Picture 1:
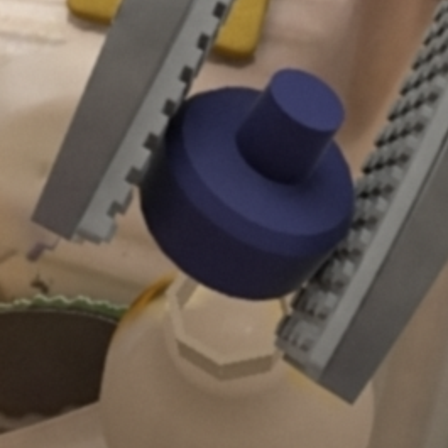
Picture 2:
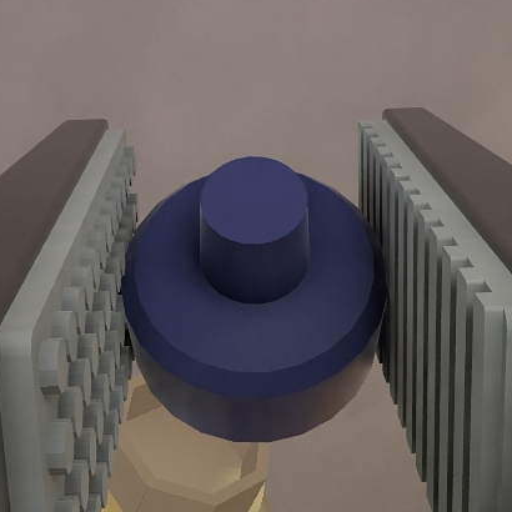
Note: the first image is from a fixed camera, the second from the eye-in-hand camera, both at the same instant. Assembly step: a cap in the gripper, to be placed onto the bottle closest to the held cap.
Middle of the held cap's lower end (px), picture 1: (232, 215)
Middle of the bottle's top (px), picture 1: (231, 301)
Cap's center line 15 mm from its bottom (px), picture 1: (281, 139)
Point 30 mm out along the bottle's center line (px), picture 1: (222, 189)
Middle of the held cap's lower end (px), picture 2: (255, 323)
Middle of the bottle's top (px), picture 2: (194, 428)
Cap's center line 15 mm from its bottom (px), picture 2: (254, 244)
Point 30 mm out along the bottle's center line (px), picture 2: (284, 237)
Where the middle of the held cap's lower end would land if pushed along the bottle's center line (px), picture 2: (196, 447)
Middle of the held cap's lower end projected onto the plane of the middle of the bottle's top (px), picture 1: (236, 286)
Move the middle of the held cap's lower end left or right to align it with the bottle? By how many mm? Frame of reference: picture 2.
1 mm left
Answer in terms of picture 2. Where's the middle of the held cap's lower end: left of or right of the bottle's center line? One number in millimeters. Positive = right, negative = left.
1
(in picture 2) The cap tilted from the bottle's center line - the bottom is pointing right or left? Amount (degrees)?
12° right
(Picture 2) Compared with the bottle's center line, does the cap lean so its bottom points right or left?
Right
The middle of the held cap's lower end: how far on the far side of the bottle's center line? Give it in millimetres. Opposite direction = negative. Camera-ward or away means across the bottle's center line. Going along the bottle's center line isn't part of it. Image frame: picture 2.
-2
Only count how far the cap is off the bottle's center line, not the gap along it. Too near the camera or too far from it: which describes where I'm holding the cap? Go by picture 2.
Too near the camera.
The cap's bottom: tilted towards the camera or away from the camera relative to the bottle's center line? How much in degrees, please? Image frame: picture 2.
23° away
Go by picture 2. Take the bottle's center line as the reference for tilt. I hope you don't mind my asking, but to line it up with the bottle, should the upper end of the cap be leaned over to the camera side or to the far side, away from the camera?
Far side
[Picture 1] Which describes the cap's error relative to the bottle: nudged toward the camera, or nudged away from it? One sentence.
It's nudged away from the camera.
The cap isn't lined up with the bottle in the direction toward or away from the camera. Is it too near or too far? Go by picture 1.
Too far
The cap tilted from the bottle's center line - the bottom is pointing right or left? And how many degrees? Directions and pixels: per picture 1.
25° left
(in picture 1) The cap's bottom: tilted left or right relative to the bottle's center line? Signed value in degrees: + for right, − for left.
-25
